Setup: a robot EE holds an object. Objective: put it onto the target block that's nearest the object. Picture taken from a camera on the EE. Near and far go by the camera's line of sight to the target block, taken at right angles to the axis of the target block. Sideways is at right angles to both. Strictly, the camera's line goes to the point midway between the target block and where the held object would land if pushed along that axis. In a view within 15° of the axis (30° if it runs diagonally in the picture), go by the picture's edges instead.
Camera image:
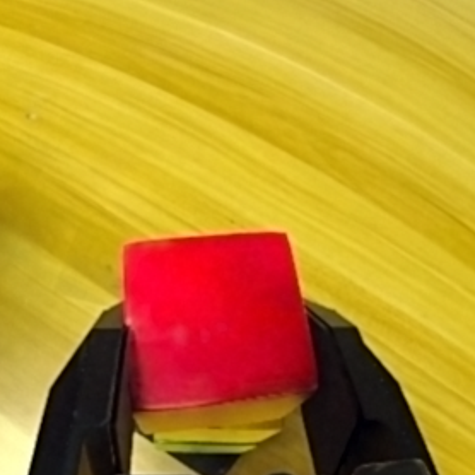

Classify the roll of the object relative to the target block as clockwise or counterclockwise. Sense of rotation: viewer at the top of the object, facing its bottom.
Counterclockwise
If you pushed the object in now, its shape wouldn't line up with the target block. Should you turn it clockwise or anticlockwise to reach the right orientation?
Turn it clockwise.
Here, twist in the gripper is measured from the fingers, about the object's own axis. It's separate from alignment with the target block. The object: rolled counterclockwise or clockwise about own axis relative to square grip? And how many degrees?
Counterclockwise, 5°
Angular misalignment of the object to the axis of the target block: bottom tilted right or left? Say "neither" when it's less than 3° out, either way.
neither
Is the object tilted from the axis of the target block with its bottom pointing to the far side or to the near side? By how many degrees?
Far side, 1°
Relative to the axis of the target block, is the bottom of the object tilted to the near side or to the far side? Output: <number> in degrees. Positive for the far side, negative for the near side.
+1
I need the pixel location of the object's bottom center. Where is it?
[205, 361]
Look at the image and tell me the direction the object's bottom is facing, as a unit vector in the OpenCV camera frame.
[-0.02, 0.38, 0.92]
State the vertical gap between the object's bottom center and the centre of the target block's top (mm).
2 mm
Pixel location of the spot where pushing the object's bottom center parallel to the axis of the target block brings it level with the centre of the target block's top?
[204, 363]
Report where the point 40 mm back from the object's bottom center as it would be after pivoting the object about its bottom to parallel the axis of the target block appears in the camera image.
[223, 312]
